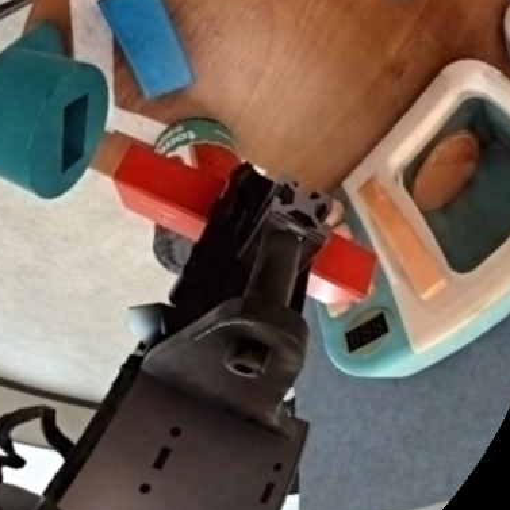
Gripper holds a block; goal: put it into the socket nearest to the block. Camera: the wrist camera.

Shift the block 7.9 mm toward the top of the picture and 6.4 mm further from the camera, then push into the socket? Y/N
No. Swing the block's rear end 2° further from the camera, pivoting on its leading end. Roll it 33° clockwise, as seen from its rear end. Then make that move, and push it straight in.
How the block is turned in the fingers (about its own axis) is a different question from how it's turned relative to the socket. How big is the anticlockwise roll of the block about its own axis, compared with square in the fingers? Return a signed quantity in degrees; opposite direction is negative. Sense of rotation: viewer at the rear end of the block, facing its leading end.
24
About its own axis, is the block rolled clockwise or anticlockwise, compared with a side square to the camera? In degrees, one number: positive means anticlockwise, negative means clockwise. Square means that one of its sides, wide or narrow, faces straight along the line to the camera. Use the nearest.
-18
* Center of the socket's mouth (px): (74, 134)
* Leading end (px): (127, 178)
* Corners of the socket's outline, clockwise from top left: (64, 106), (88, 92), (83, 156), (61, 174)
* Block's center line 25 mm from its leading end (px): (192, 206)
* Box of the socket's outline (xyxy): [61, 92, 88, 174]
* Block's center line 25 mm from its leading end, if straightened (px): (193, 206)
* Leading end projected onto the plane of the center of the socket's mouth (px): (60, 150)
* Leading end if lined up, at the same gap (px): (140, 159)
